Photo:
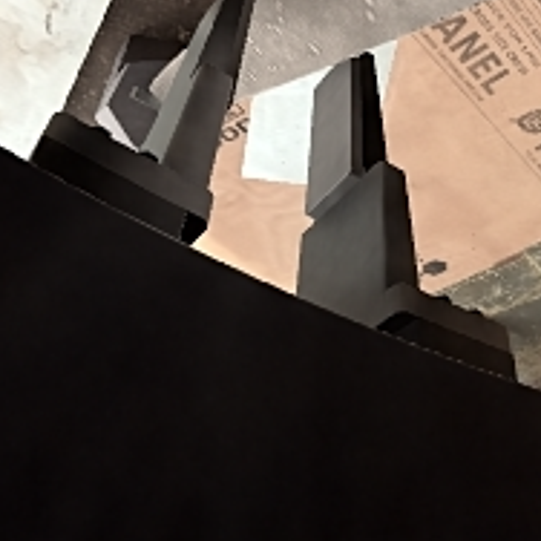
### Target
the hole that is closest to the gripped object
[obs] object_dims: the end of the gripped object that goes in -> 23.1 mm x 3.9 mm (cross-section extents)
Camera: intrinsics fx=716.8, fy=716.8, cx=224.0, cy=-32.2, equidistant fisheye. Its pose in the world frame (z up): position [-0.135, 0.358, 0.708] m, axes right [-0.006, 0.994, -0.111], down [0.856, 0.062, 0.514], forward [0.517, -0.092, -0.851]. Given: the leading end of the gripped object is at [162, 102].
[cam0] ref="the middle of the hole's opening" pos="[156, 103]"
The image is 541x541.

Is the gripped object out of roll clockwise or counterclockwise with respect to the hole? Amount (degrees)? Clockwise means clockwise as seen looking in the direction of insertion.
25° clockwise

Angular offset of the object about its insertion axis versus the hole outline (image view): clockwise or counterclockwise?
clockwise
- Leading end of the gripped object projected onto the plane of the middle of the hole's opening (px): [158, 105]

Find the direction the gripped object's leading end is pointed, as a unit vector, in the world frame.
[0.73, -0.35, -0.59]
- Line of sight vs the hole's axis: 15°

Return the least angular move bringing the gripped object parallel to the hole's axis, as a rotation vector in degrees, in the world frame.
[-1, -2, 0]
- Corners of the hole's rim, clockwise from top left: [137, 88], [180, 110], [176, 119], [133, 97]

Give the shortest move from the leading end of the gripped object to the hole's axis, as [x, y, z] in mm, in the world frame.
[-0.5, -0.6, -0.3]

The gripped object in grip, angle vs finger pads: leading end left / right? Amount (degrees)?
1° right

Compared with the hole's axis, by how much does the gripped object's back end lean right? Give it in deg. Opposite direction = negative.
0

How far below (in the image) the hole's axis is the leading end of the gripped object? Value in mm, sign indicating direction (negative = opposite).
1

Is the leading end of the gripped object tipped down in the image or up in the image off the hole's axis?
Up

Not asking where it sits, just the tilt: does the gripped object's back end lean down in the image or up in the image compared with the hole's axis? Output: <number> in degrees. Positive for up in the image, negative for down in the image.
-2
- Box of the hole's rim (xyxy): [133, 88, 180, 119]
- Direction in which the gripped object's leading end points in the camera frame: [-0.29, 0.30, 0.91]
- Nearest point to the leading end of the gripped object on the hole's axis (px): [161, 100]
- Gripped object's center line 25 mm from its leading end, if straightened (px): [173, 93]

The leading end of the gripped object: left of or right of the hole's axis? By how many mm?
1 mm right

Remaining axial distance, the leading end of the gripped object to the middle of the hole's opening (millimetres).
Can't tell exactly when looking along the axis: about 0 to 28 mm. A side view would settle it.

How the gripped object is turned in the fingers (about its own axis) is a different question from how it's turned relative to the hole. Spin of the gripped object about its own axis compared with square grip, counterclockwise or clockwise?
Clockwise
